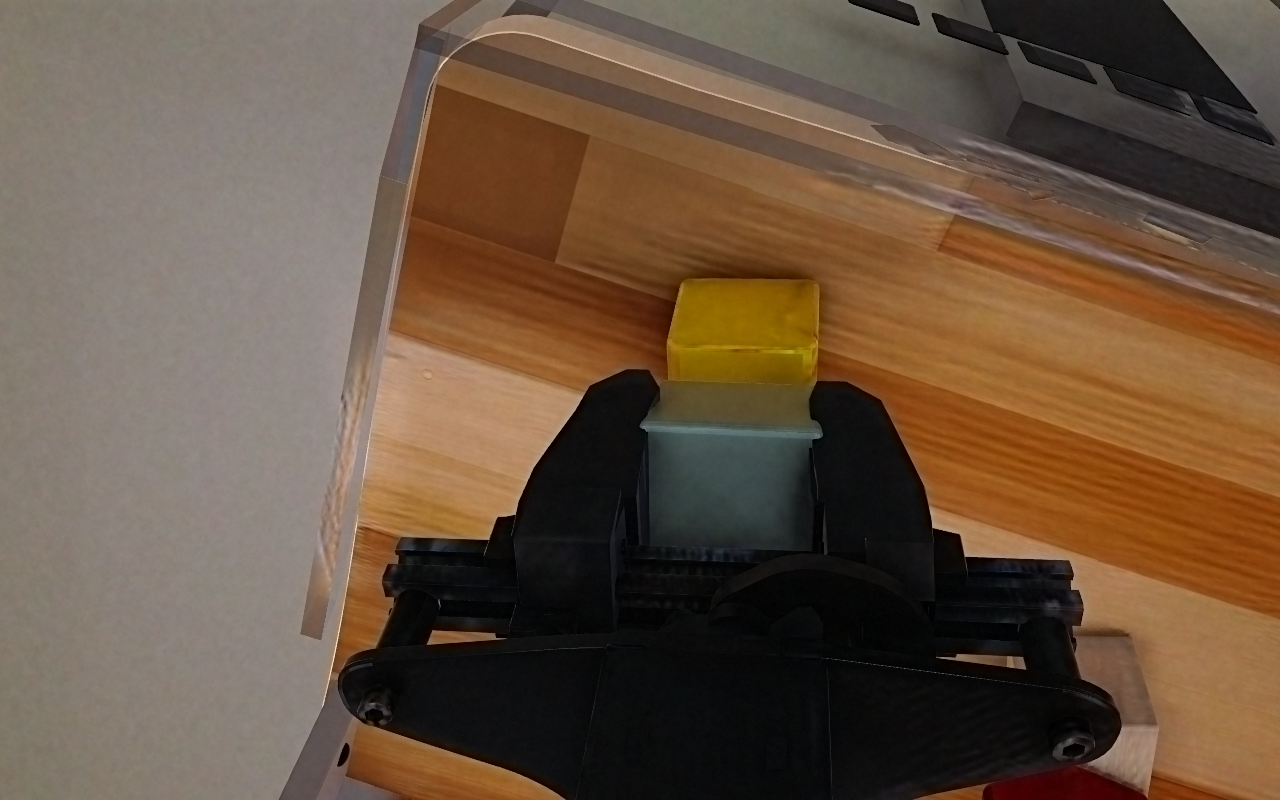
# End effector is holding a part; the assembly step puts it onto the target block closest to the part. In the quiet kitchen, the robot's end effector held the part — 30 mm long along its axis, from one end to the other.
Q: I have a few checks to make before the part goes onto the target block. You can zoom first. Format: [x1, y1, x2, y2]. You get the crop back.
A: [560, 290, 1030, 760]
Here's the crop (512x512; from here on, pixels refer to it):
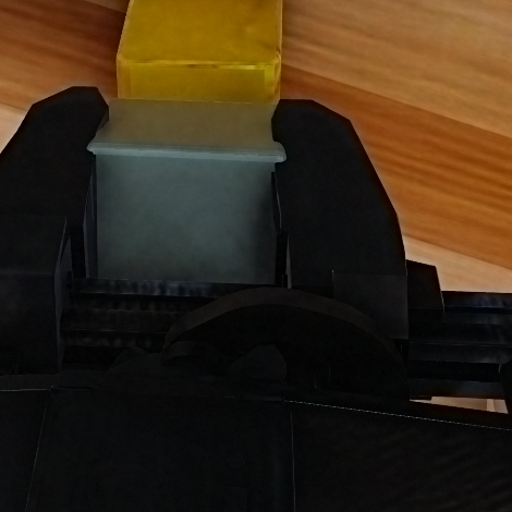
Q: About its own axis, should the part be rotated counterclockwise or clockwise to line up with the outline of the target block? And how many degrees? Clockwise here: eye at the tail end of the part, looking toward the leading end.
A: Counterclockwise, 1°
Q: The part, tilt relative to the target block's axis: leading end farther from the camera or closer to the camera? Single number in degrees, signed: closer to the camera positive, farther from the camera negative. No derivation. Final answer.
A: -18
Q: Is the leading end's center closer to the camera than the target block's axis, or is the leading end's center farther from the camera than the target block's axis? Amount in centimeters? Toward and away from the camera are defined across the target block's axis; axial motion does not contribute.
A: Farther, 0.01 cm
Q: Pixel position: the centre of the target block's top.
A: [197, 133]
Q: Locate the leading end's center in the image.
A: [193, 182]
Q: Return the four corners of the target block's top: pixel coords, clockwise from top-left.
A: [117, 60], [278, 64], [274, 201], [124, 195]
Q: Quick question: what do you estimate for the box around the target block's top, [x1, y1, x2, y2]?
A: [117, 60, 278, 201]
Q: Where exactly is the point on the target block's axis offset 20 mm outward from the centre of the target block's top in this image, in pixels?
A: [189, 199]
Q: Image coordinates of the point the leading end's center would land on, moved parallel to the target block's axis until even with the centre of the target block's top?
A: [199, 133]
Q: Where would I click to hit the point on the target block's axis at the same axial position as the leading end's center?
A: [192, 181]
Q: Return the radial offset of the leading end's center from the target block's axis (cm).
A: 0.03 cm
